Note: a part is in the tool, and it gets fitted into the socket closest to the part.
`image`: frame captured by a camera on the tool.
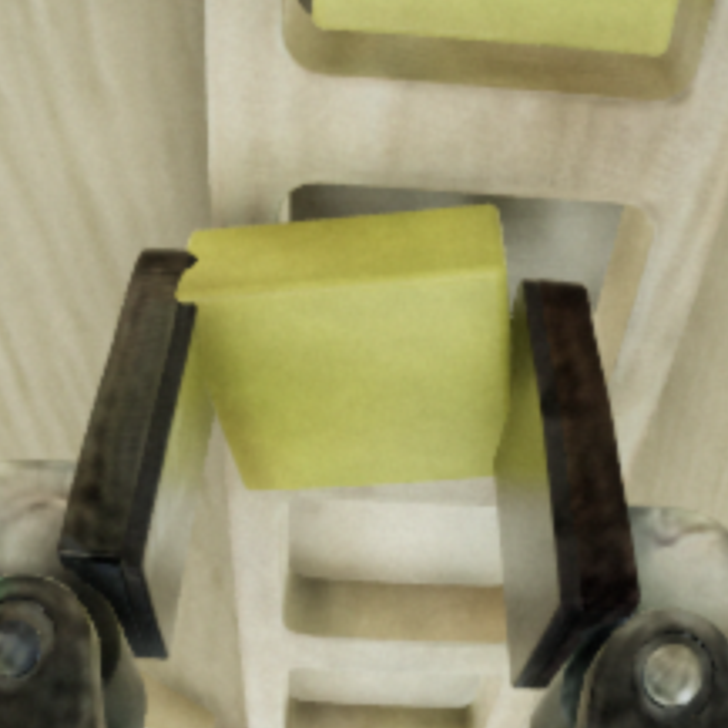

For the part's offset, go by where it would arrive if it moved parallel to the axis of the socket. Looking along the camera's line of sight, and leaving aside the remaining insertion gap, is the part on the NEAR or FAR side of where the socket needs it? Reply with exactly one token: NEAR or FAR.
NEAR

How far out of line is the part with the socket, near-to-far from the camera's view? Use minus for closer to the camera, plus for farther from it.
-2.8 mm

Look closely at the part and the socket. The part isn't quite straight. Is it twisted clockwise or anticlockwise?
anticlockwise

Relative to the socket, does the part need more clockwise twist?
Yes.

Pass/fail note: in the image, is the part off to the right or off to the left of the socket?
Off to the left

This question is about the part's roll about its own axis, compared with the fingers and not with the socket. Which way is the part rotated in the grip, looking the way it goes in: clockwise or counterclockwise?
counterclockwise

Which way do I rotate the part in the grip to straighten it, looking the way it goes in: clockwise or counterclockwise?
clockwise

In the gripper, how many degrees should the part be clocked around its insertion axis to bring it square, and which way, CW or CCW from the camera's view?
11.5° CW

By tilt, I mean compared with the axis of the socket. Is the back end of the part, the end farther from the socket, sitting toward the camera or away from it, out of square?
Away from it

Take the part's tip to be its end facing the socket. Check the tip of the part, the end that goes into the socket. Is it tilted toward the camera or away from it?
Toward the camera

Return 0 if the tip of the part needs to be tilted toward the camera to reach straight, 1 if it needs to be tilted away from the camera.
1
